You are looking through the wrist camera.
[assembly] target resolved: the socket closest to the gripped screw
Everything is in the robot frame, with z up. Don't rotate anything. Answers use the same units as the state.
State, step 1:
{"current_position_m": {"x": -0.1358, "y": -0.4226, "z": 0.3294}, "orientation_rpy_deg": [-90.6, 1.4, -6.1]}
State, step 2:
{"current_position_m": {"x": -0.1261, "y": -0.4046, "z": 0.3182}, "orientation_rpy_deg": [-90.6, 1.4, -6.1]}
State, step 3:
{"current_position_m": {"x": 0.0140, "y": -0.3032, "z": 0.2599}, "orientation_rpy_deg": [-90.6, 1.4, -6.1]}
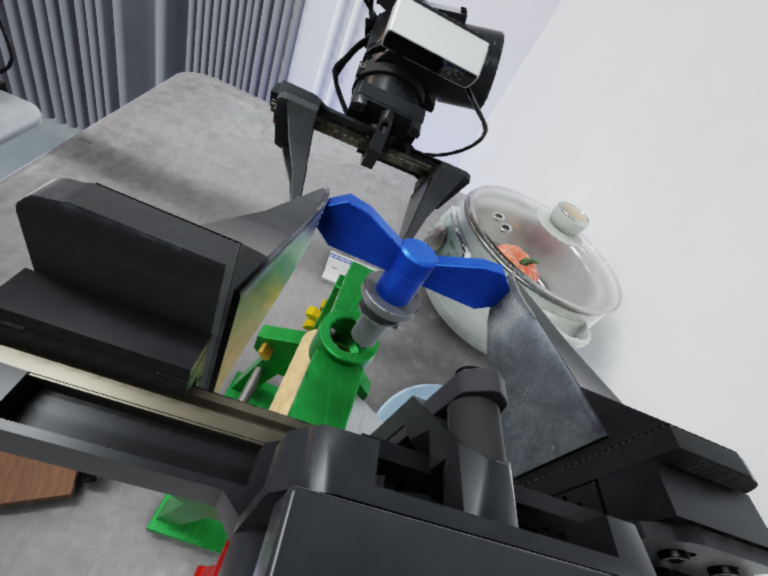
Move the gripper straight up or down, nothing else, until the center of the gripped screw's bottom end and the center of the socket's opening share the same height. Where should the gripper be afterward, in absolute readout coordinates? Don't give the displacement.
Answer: {"x": 0.0140, "y": -0.3032, "z": 0.2491}
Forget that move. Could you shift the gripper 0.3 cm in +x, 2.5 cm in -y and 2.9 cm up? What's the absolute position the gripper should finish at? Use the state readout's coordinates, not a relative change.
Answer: {"x": 0.0170, "y": -0.3282, "z": 0.2889}
